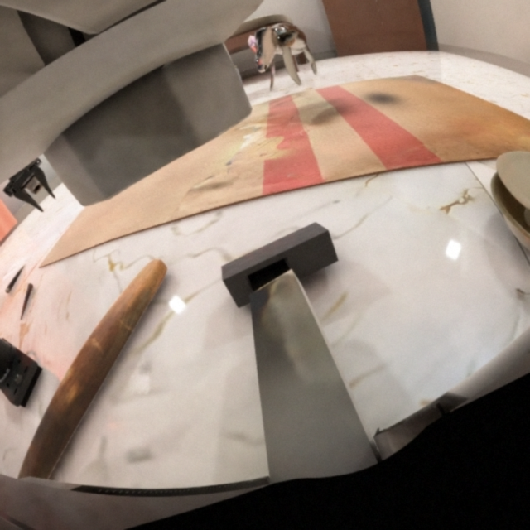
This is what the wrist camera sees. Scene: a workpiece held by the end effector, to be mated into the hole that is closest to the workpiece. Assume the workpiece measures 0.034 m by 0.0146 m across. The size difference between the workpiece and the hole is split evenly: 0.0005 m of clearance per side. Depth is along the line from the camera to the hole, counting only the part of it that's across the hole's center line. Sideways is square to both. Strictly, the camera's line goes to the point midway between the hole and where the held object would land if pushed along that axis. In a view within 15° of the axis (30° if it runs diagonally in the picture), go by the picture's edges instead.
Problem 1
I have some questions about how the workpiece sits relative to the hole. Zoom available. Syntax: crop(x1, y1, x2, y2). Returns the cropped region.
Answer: crop(200, 210, 430, 440)
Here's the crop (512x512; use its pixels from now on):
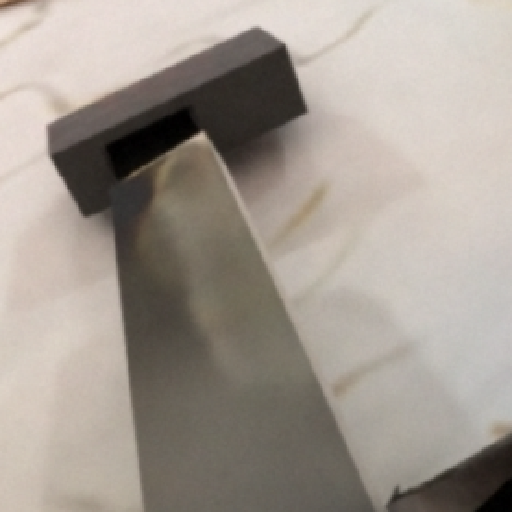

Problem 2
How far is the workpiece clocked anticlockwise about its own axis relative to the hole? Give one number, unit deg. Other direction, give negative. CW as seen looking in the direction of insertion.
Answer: 8.8

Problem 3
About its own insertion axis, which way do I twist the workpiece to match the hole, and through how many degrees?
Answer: Clockwise, through 8.8 degrees.

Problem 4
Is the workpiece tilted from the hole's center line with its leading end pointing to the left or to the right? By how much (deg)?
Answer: 4.5° right

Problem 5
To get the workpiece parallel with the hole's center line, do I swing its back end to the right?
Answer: Yes

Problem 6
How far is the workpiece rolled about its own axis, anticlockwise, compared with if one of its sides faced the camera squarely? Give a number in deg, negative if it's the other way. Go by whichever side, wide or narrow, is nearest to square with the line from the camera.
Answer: 16.9

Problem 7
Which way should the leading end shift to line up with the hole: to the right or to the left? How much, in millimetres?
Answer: 0.5 mm right

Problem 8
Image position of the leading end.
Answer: [167, 176]

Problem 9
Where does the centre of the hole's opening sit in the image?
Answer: [154, 144]

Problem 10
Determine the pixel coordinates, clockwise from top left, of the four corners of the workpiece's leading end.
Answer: [108, 187], [203, 130], [225, 165], [134, 220]

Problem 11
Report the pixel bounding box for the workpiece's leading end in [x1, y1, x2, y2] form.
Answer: [108, 130, 225, 220]

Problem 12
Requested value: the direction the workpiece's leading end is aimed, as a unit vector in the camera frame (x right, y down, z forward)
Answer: [-0.10, -0.38, 0.92]

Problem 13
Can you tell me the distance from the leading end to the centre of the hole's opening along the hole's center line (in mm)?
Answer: 23.9

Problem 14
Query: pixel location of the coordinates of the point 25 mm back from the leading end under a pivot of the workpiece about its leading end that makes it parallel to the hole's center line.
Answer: [186, 216]
